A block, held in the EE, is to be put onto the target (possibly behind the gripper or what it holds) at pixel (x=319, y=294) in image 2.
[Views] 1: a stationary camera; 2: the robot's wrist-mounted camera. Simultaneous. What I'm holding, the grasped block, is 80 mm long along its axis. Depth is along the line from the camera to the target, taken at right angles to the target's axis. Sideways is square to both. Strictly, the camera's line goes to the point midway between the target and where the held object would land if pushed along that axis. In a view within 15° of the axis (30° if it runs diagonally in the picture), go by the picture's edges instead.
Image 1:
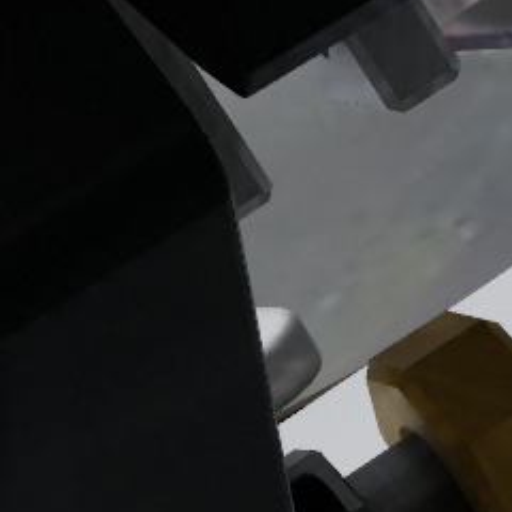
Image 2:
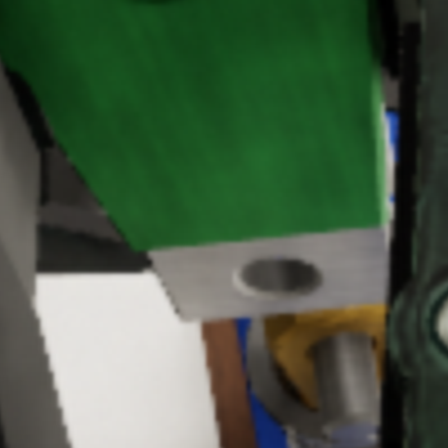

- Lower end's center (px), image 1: (308,149)
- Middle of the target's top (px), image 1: (425,339)
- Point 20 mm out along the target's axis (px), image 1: (268,78)
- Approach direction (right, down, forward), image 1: [0.46, 0.83, 0.30]
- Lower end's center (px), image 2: (289,241)
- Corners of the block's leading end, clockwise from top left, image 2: (182,182), (393,158), (406,304), (179,326)
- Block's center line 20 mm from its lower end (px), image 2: (257,147)
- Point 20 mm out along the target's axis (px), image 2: (280,221)
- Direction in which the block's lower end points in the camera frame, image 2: [0.18, 0.58, 0.79]
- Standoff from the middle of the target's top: 14.8 mm
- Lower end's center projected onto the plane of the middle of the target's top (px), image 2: (317,293)
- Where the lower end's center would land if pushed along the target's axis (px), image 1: (424,341)

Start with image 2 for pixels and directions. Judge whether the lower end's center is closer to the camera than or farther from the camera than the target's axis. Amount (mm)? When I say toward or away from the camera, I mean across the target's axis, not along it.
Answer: 0.3 mm farther

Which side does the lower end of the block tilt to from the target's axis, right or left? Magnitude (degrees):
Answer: 5 degrees left

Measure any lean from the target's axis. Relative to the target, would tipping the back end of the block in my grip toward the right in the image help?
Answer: No

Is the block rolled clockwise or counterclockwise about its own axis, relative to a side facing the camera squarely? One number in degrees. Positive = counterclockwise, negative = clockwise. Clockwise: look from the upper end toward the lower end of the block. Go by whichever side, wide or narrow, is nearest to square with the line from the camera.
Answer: -14

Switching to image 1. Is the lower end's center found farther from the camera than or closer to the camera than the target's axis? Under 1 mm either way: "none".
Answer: none
